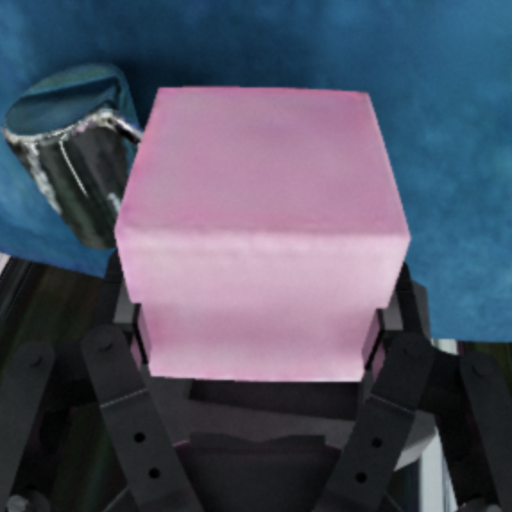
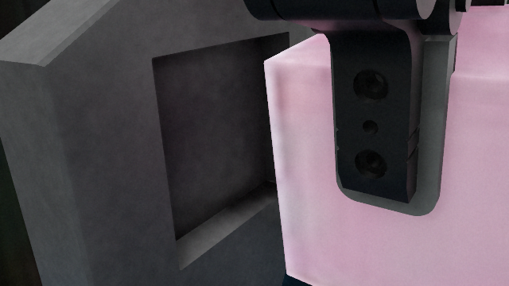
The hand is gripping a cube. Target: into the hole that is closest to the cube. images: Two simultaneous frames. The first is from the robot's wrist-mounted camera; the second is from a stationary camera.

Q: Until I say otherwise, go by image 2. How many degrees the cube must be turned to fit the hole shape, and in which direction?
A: 7.2° clockwise
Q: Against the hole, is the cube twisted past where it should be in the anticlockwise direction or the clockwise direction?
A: anticlockwise
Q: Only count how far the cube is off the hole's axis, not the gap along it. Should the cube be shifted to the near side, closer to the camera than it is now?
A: Yes
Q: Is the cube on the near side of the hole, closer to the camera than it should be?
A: No
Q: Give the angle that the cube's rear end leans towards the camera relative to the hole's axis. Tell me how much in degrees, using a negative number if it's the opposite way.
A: -0.3
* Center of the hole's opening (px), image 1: (282, 338)
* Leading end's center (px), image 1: (257, 300)
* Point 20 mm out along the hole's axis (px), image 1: (285, 310)
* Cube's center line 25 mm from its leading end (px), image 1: (259, 254)
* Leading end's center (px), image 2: (331, 131)
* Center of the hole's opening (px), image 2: (239, 139)
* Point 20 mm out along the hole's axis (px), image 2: (287, 149)
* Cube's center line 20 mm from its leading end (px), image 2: (390, 141)
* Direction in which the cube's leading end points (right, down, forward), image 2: [-0.81, -0.18, 0.56]
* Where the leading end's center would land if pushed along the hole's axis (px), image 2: (256, 118)
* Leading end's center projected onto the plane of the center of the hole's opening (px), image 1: (255, 344)
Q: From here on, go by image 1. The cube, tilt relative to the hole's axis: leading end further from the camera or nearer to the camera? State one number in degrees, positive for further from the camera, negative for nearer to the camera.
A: -0.4
